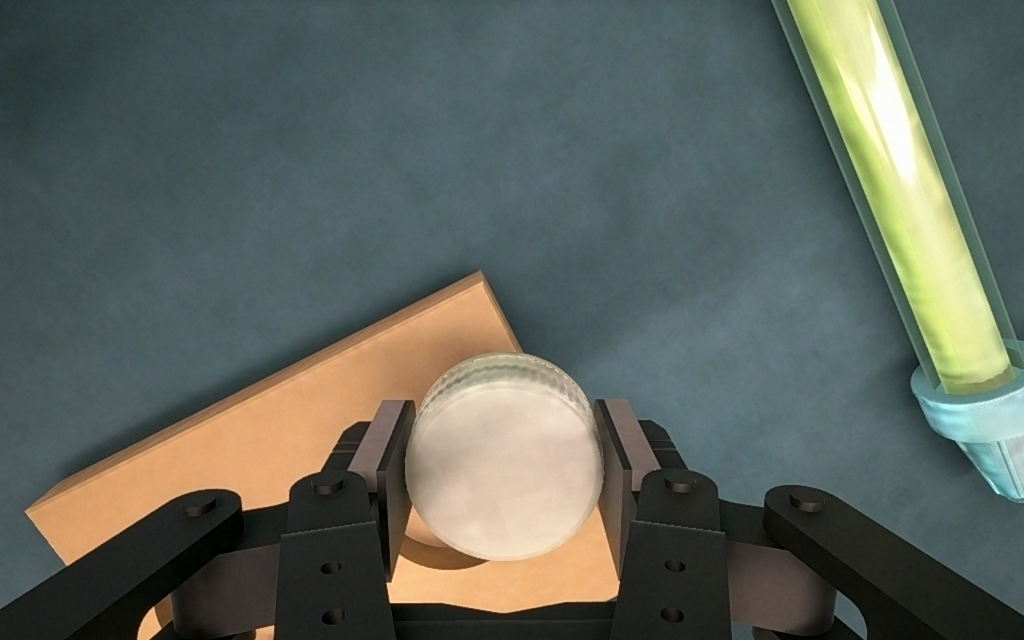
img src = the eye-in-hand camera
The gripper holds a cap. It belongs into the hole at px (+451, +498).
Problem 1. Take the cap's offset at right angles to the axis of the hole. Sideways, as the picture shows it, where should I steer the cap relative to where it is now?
Further left
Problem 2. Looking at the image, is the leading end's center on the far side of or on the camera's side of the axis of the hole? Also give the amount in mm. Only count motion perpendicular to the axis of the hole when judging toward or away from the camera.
26.6 mm to the camera's side
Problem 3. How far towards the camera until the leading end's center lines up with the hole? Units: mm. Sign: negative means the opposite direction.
-26.6
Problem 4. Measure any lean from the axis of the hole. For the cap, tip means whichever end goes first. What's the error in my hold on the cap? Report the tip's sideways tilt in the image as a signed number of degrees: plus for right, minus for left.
5°
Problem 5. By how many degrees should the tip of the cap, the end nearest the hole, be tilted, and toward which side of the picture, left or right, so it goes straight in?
5° to the left
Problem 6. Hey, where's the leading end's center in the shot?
(505, 438)
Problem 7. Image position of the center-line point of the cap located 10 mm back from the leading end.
(504, 457)
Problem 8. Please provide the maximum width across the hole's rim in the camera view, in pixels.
164
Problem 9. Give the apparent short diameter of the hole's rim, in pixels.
147
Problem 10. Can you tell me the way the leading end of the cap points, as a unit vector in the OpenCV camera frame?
[0.00, -0.23, 0.97]
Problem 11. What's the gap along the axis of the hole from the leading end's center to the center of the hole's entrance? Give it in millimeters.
23.8 mm
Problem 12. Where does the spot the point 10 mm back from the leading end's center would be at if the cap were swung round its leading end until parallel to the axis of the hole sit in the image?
(508, 457)
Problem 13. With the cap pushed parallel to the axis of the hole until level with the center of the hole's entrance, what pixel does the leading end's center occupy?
(499, 401)
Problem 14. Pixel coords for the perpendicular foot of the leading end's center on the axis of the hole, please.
(450, 547)
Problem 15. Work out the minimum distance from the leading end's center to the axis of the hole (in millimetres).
30.1
